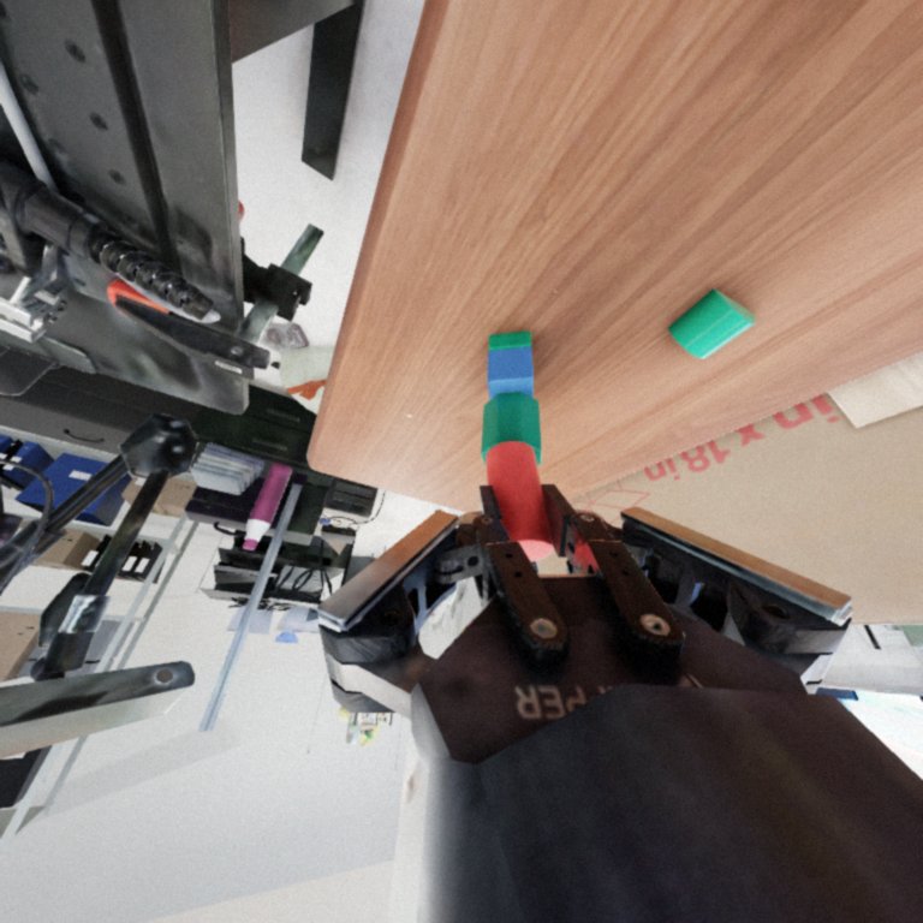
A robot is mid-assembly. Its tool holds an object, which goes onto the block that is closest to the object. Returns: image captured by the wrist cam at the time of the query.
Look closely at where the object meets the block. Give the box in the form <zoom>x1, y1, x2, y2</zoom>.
<zoom>380, 370, 590, 580</zoom>
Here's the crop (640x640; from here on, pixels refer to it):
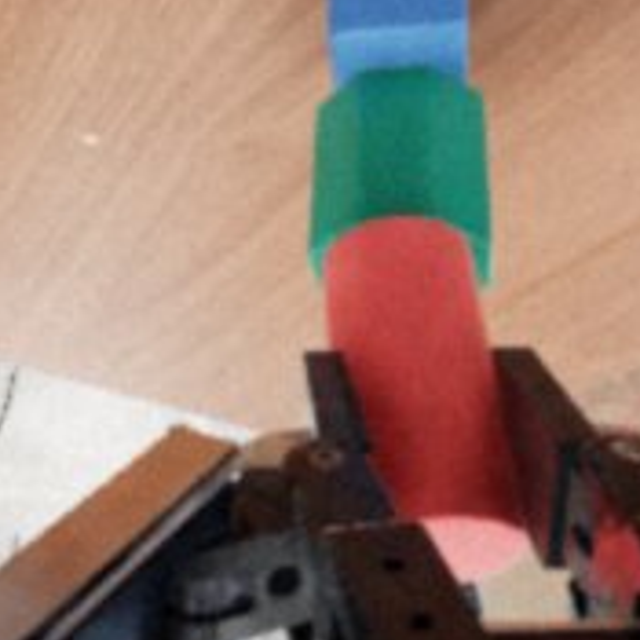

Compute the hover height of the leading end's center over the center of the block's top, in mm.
3.3

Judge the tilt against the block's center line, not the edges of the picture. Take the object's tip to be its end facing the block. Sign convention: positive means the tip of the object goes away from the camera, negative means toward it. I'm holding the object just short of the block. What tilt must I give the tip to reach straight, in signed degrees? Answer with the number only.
-6.3

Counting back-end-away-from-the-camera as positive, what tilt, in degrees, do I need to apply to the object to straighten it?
6.3 degrees

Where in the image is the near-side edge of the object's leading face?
[394, 214]

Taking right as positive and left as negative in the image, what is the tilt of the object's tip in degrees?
-5.4°

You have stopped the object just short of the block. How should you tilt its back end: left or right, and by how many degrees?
Left, 5.4°

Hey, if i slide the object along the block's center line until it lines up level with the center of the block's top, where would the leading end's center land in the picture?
[395, 249]

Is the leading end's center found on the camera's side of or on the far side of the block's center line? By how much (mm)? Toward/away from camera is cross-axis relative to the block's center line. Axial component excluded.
8.4 mm to the camera's side

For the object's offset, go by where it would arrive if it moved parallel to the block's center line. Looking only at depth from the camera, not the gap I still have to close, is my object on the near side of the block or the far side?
It's on the near side.

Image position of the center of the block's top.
[401, 270]

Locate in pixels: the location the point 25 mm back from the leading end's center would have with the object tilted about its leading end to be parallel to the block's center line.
[397, 375]

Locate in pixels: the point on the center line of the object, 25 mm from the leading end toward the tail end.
[410, 368]

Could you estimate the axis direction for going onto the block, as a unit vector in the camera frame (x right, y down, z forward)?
[0.07, -0.86, 0.51]

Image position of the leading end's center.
[396, 263]

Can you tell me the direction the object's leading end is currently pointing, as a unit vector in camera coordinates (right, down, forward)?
[-0.01, -0.79, 0.61]
